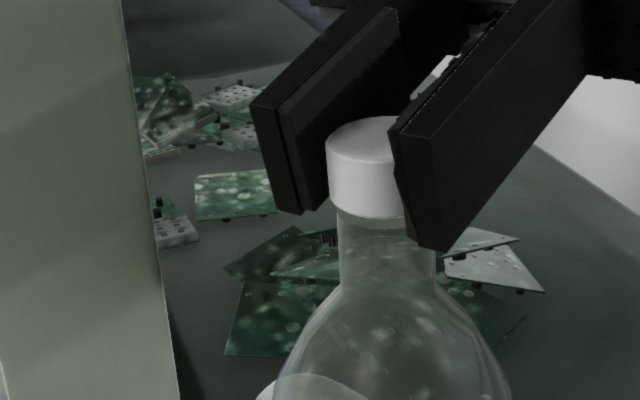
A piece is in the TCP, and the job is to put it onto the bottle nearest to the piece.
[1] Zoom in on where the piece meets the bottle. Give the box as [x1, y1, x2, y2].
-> [260, 90, 470, 300]
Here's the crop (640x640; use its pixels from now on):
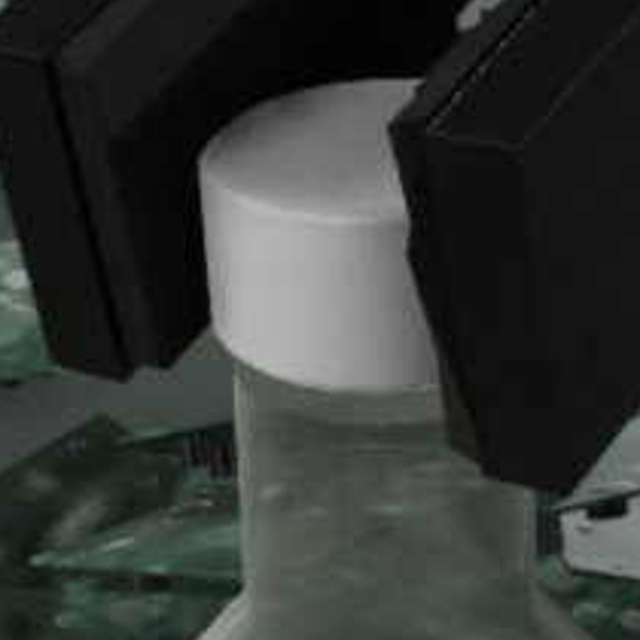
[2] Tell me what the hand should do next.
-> It's lined up and straight, so push it straight on.
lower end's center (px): (384,318)
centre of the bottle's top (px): (383,358)
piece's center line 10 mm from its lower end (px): (376,192)
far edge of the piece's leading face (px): (381,245)
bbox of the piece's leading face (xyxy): [212, 245, 557, 398]
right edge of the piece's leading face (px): (557,309)
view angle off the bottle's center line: 65°
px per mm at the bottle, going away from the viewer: 5.8
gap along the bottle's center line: 3 mm
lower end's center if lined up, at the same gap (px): (382,319)
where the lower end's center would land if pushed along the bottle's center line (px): (385,357)
